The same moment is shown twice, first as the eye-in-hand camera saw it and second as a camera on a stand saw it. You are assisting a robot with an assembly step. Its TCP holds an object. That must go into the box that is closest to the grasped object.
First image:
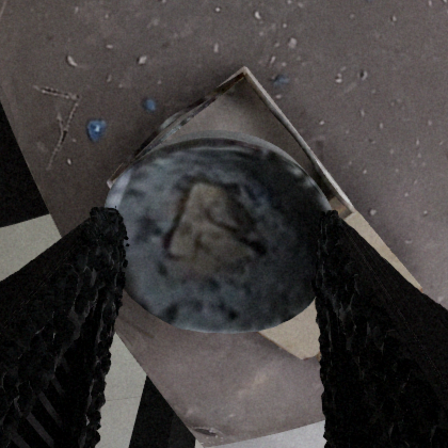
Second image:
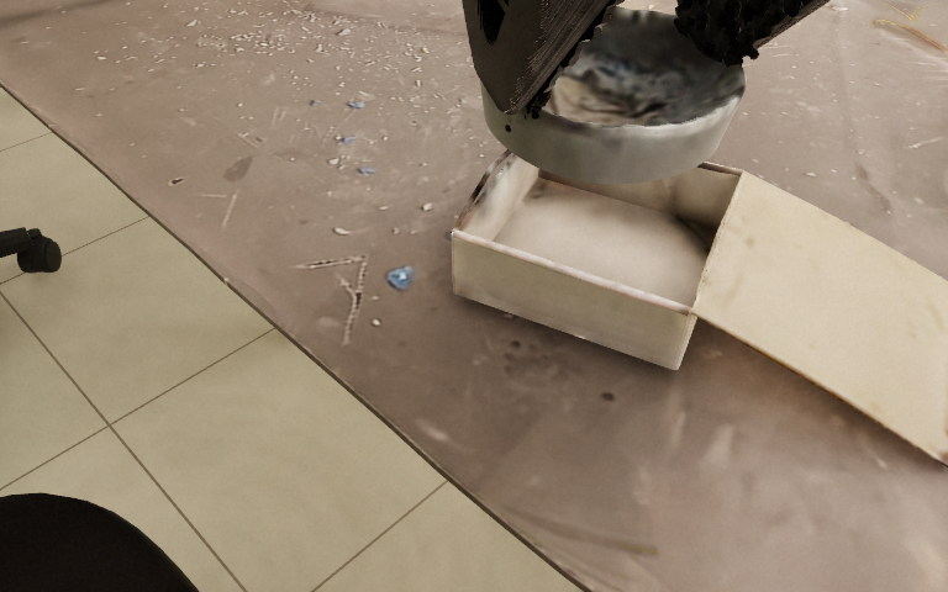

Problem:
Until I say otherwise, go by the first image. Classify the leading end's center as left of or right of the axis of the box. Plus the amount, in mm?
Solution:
3.0 mm left
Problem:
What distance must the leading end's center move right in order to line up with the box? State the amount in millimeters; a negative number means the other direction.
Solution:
3.0
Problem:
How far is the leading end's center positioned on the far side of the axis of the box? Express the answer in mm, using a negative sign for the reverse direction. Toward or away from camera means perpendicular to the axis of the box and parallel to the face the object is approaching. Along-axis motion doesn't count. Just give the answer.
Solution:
-2.6
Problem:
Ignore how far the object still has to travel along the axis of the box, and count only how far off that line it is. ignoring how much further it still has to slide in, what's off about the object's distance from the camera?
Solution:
it's too close
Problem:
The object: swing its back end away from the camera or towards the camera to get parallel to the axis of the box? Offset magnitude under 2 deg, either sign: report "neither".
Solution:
neither
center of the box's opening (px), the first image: (232, 201)
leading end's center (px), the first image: (218, 223)
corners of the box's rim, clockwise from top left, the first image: (108, 183), (245, 76), (353, 214), (220, 303)
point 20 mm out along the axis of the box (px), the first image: (230, 233)
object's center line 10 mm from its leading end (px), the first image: (217, 244)
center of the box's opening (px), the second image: (606, 201)
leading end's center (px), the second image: (600, 119)
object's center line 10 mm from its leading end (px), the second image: (607, 75)
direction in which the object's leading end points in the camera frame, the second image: [-0.03, 0.71, 0.70]
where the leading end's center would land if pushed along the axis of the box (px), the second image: (589, 198)
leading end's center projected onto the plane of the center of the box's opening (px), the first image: (222, 192)
